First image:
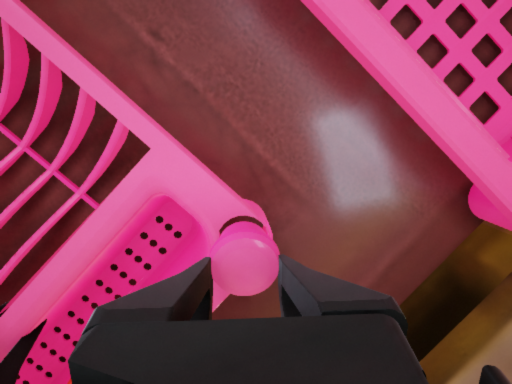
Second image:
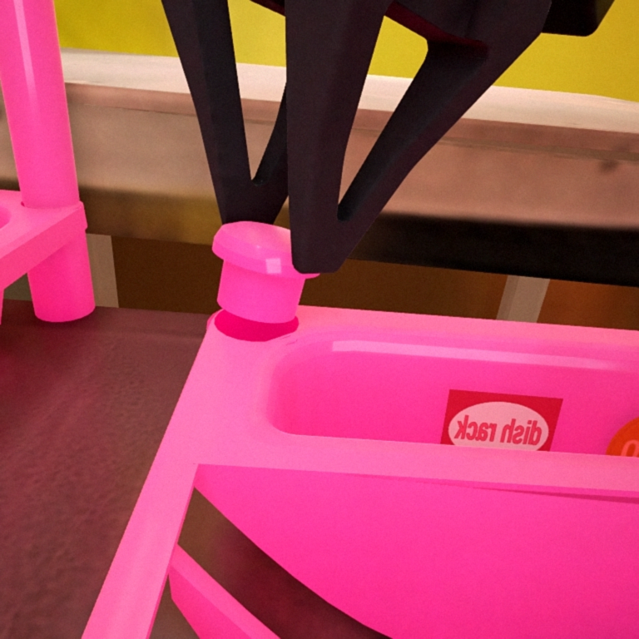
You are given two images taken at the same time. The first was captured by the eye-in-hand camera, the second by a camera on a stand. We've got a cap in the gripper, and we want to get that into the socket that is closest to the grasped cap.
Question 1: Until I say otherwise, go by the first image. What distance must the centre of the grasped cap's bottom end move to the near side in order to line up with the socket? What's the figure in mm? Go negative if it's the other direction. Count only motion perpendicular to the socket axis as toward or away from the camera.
-0.1
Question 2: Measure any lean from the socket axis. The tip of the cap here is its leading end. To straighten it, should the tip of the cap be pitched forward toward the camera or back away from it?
The tip should be pitched back away from the camera.
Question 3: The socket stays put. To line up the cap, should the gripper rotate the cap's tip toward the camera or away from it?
Rotate the tip 12° away from the camera.
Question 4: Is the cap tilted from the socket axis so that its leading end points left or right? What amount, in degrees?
right, 2°
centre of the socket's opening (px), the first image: (242, 240)
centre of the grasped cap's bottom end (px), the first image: (243, 243)
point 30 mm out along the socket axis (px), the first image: (245, 263)
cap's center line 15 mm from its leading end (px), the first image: (244, 261)
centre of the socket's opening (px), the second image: (257, 321)
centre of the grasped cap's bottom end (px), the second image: (256, 307)
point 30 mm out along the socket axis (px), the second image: (259, 218)
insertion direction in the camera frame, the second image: [-0.08, 0.88, 0.46]
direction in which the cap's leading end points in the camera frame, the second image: [-0.24, 0.91, 0.33]
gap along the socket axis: 4.6 mm
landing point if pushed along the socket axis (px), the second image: (256, 321)
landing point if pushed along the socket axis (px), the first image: (243, 240)
